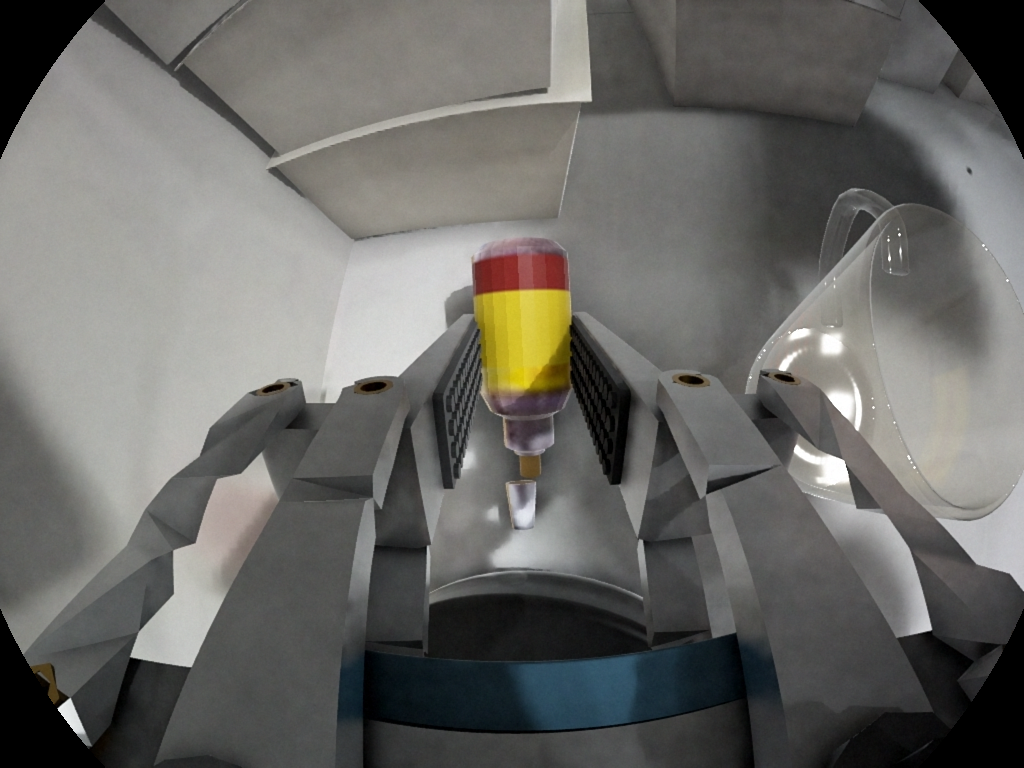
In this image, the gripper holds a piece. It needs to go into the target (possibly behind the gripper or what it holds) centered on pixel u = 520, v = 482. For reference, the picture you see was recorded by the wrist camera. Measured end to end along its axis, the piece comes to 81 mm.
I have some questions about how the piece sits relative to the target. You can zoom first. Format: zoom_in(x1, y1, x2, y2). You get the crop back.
zoom_in(470, 380, 580, 490)
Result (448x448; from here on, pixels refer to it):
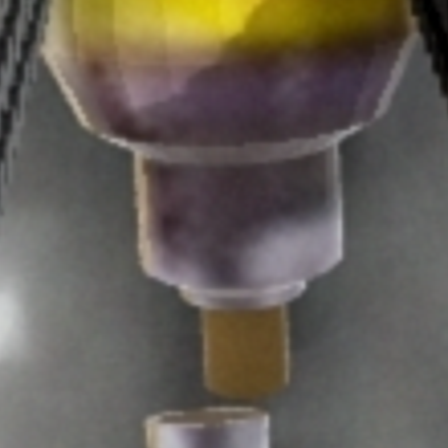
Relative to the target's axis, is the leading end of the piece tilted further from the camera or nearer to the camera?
further
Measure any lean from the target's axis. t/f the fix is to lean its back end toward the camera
false
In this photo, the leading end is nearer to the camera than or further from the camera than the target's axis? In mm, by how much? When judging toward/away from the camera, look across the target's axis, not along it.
Can't tell exactly from this view: probably between 5 mm nearer and 7 mm further. I'd look again from closer, or from another side.
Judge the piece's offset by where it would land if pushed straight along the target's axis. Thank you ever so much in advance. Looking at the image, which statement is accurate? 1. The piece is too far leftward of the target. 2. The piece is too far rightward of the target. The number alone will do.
2
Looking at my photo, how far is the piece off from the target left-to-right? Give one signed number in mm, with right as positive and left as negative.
+4 mm
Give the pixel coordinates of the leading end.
[247, 382]
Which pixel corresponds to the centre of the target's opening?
[207, 417]
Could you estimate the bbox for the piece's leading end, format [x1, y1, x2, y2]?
[206, 367, 288, 398]
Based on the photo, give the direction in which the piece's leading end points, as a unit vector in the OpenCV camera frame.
[0.05, 0.99, 0.15]
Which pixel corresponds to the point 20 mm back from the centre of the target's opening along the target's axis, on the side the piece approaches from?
[193, 187]
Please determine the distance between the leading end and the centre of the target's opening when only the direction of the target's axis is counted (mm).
2 mm
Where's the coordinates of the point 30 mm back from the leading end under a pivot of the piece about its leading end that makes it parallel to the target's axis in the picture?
[227, 48]
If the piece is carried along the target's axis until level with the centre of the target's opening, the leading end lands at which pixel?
[248, 407]
